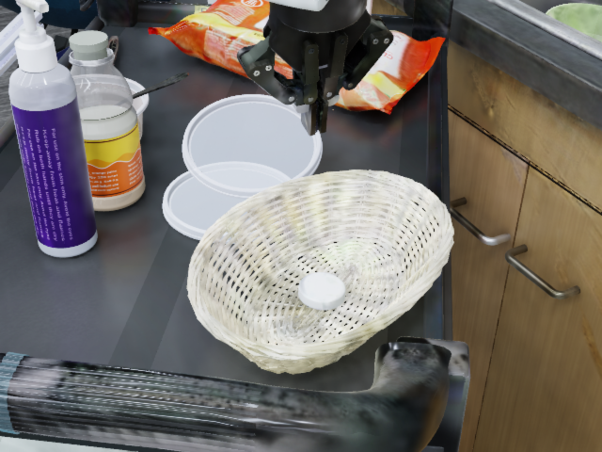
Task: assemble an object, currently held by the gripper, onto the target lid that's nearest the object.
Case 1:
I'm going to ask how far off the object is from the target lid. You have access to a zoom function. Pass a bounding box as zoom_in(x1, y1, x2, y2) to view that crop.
zoom_in(100, 50, 400, 350)
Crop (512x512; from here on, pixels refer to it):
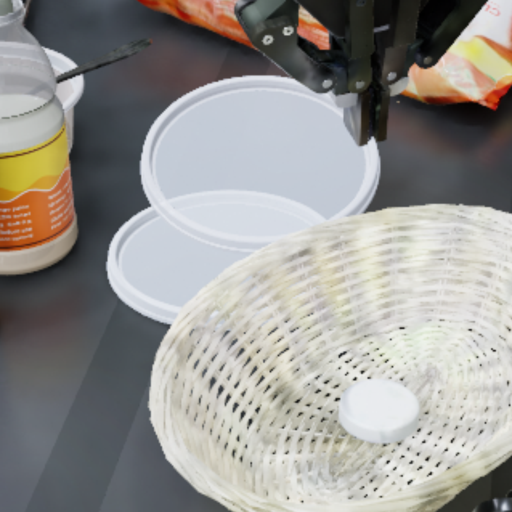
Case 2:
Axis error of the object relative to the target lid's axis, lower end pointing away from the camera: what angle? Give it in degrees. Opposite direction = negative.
+16
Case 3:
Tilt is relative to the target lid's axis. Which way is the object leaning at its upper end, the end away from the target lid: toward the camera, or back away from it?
Toward the camera
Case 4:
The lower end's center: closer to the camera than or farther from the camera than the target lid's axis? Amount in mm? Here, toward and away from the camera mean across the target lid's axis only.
17.4 mm farther
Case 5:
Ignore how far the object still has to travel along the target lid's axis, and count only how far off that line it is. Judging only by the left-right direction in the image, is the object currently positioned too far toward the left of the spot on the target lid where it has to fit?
No
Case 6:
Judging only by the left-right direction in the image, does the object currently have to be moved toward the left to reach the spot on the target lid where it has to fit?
Yes
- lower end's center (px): (260, 165)
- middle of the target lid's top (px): (225, 248)
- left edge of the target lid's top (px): (107, 251)
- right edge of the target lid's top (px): (341, 244)
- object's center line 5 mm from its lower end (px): (260, 158)
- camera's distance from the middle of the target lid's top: 76.6 cm
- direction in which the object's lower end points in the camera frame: [-0.03, 0.64, 0.77]
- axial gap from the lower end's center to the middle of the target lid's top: 37.4 mm
